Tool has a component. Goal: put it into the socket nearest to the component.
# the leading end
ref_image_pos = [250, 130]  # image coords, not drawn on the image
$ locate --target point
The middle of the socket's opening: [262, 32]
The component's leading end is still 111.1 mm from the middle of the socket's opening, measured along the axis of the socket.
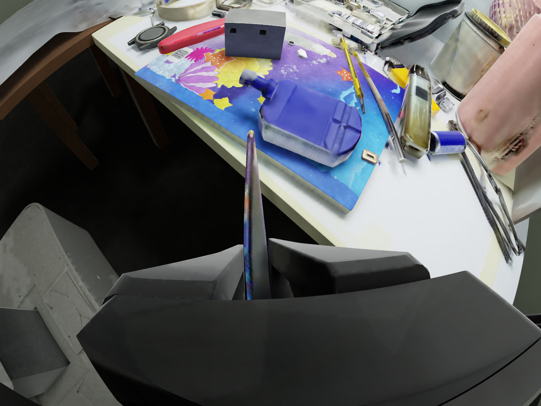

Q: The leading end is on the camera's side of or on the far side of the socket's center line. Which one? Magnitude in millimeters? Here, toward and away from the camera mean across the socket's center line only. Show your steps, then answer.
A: Leading end at [250, 130], socket at [262, 32]
Gap along the axis ≈ 111.1 mm
Pushed straight in, it lands at [262, 25]
Its miss has a component of 7.0 px towards the camera
Scale that way ≈ 1.02 px/mm
Offset = 7.0 / 1.02 = 6.9 mm
Answer: camera's side, 6.9 mm
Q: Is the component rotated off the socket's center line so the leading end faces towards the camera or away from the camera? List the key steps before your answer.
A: If it were straight, the component would be seen about 52° from end-on
It's seen about 66° from end-on
Its rear end leans 66 - 52 = 14° away from the camera, so its leading end points towards the camera
Answer: towards
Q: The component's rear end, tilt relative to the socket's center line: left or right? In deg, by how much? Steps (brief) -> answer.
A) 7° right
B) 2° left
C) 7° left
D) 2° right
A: Leading end at [250, 130]
50 mm back along its center line: [256, 232]
If it were straight, that would be at [242, 228]
The difference has a component of 14.6 px right
At about 2.29 px/mm, that's 14.6 / 2.29 = 6.4 mm
Its rear end leans asin(6.4 / 50) = 7° that way, so its leading end points left
Answer: A
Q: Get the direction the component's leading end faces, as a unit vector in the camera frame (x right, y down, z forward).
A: [-0.06, -0.99, 0.13]
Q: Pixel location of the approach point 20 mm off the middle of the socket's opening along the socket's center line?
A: [261, 44]
